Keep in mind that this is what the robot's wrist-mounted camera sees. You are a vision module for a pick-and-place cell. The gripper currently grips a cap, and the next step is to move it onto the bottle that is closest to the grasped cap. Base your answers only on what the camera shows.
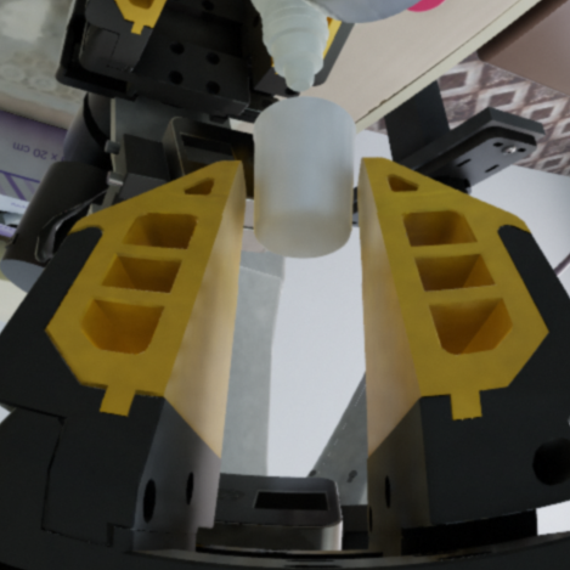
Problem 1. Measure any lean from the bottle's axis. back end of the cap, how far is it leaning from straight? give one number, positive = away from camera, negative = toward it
-16°
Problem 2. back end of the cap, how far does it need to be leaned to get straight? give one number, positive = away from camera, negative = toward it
+16°
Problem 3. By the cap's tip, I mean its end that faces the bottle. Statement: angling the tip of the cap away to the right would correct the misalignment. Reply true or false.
false
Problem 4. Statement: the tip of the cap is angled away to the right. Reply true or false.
true
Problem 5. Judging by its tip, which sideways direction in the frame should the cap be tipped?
Left
